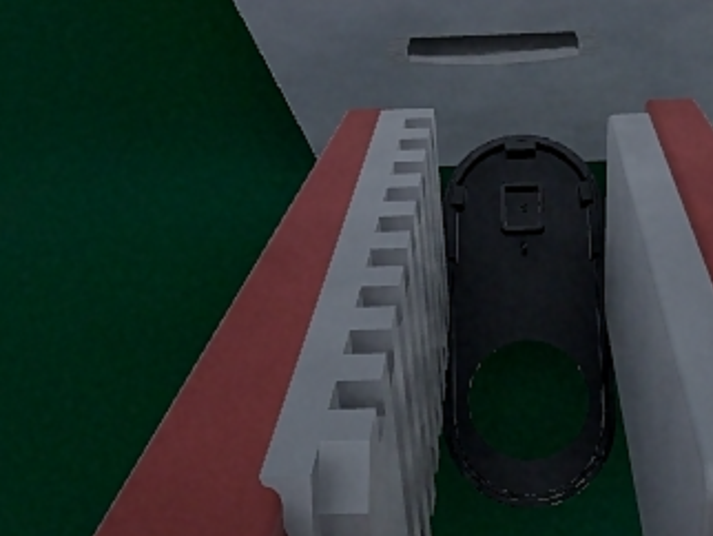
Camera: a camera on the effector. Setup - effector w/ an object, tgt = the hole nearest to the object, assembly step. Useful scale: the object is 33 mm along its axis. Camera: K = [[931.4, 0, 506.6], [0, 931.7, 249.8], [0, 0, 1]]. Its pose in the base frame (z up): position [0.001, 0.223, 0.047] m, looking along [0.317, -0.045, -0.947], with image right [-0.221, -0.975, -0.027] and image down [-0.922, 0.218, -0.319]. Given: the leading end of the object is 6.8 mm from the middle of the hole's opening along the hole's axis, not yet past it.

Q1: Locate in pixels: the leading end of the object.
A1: (520,134)
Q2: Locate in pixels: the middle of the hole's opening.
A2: (493,49)
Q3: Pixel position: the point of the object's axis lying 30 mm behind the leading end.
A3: (530,472)
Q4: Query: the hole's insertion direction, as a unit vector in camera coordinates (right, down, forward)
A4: [-0.03, -0.95, 0.32]
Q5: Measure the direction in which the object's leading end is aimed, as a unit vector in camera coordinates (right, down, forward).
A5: [-0.02, -0.95, 0.31]
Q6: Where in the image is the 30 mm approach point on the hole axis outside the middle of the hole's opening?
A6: (502,381)
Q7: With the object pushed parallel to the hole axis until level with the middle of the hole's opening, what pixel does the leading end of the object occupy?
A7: (517,67)
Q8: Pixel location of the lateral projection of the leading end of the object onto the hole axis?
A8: (495,118)
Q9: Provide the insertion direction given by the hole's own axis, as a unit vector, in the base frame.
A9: [0.98, -0.19, 0.00]
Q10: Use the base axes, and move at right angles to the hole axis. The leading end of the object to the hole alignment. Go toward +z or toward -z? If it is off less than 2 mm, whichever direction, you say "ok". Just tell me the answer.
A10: +z
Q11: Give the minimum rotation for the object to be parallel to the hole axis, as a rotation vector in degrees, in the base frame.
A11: [0, 0, 0]
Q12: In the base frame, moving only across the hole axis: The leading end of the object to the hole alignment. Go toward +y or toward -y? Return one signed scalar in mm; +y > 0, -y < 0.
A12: 2
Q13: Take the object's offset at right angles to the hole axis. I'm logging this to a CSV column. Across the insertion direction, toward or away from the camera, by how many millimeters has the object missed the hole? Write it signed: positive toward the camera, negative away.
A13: -3
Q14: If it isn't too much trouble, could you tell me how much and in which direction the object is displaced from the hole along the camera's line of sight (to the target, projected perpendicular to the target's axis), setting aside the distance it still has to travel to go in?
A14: 3 mm away from the camera
